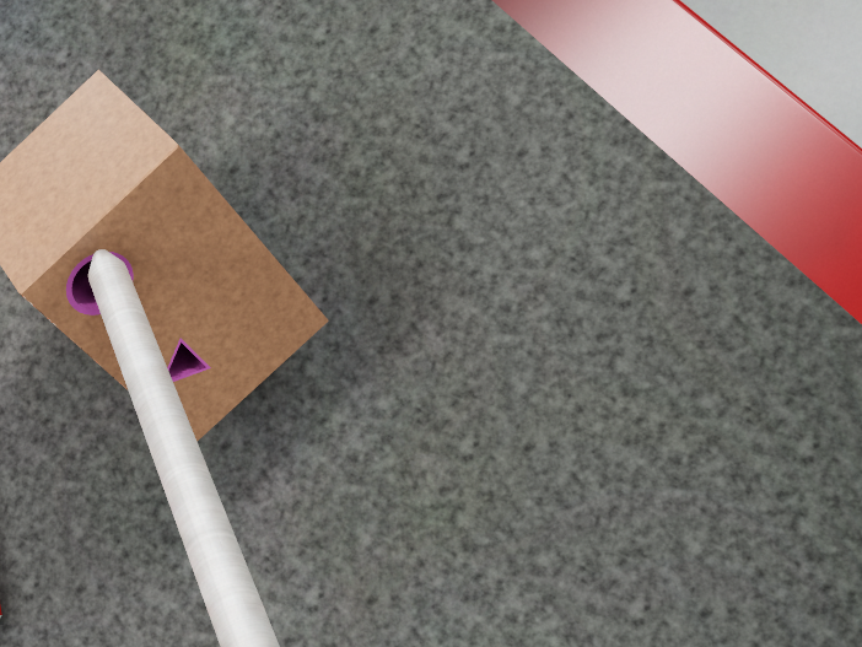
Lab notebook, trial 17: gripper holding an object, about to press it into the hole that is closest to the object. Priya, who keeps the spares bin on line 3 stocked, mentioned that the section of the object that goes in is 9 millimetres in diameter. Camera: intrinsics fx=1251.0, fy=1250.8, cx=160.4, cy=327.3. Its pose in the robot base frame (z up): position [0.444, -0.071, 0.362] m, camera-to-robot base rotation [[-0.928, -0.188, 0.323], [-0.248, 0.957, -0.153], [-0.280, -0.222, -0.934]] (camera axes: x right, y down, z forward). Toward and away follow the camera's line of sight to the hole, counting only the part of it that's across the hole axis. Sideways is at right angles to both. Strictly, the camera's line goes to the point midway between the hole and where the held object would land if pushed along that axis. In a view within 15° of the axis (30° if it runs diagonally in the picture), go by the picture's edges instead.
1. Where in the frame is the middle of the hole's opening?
[100, 283]

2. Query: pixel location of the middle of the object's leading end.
[100, 255]

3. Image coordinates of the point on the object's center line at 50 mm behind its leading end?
[155, 399]

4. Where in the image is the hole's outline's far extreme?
[114, 302]

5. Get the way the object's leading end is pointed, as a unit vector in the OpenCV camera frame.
[-0.25, -0.61, 0.75]

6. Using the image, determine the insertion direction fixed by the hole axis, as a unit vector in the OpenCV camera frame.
[-0.40, -0.50, 0.76]

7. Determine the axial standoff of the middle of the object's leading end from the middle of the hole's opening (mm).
2.1 mm

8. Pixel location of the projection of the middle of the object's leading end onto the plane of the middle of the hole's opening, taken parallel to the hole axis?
[97, 251]

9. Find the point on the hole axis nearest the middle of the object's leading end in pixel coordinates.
[103, 288]

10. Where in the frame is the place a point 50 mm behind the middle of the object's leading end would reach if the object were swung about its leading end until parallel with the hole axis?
[193, 371]

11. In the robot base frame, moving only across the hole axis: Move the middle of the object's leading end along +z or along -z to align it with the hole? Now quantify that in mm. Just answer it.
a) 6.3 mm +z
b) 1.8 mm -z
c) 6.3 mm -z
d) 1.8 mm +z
c

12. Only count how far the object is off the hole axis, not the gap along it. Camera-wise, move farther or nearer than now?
Farther

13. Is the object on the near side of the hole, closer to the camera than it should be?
Yes

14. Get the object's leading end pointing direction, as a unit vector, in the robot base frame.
[0.59, -0.64, -0.49]

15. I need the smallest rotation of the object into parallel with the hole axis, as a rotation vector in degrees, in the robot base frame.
[4, -4, 9]
